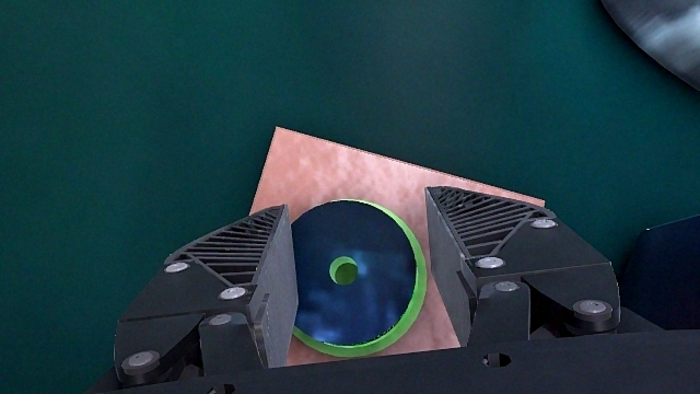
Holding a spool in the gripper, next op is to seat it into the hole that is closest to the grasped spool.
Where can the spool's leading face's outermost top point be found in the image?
(348,210)
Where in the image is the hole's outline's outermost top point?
(349,207)
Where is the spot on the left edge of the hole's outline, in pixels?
(279,276)
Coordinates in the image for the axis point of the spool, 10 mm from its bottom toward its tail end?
(345,272)
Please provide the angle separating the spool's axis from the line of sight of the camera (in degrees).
7
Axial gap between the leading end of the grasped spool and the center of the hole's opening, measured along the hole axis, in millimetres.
Can't tell exactly when looking along the axis: roughly 0 to 11 mm. A side view would settle it.
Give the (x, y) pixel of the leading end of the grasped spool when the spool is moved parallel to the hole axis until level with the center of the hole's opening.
(347,276)
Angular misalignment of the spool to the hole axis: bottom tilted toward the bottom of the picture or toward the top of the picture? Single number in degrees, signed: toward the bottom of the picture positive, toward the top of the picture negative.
3
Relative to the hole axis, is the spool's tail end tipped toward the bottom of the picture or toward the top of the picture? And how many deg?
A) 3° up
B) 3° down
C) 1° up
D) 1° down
A
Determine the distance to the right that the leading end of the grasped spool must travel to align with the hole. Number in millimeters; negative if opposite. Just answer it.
0.6
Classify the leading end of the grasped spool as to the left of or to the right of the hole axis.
left
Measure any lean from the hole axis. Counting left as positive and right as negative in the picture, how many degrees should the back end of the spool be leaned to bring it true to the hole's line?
-7°
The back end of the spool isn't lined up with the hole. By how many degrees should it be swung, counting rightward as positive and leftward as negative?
+7°
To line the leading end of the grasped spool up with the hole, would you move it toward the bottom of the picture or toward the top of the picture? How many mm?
0.1 mm up
